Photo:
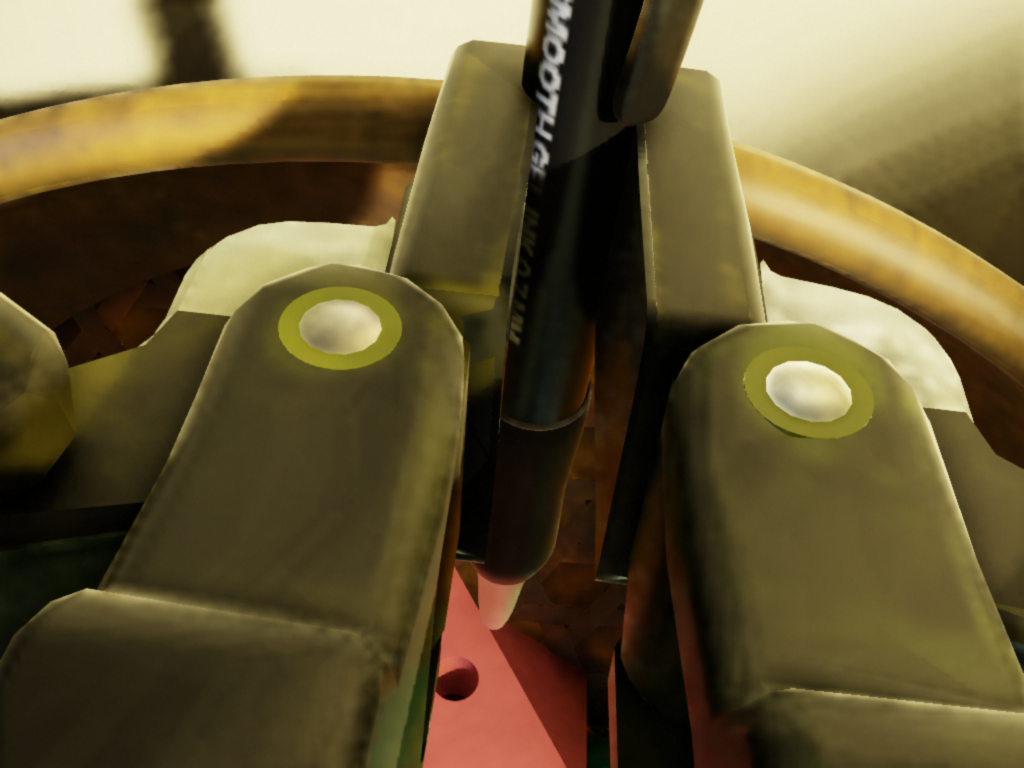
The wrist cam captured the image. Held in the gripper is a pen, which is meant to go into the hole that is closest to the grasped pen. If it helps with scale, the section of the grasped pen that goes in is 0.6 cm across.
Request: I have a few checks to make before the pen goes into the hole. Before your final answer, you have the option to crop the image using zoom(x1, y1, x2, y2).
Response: zoom(350, 440, 620, 710)
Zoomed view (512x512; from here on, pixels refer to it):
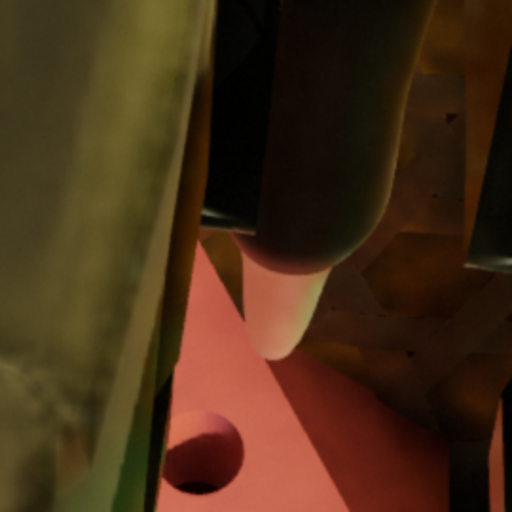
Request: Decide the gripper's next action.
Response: Move the pen 4.5 mm left and 0.5 mm to the far side. Then push it straight in.
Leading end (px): (272, 342)
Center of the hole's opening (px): (199, 451)
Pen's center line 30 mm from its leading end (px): (314, 103)
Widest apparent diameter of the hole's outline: 90 px
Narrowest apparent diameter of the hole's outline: 84 px
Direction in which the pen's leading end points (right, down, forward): [-0.09, 0.61, 0.79]
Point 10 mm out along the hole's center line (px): (202, 392)
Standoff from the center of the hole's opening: 19.7 mm
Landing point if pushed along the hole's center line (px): (259, 463)
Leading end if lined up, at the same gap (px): (205, 329)
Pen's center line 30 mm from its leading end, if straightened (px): (297, 101)
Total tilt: 2 degrees
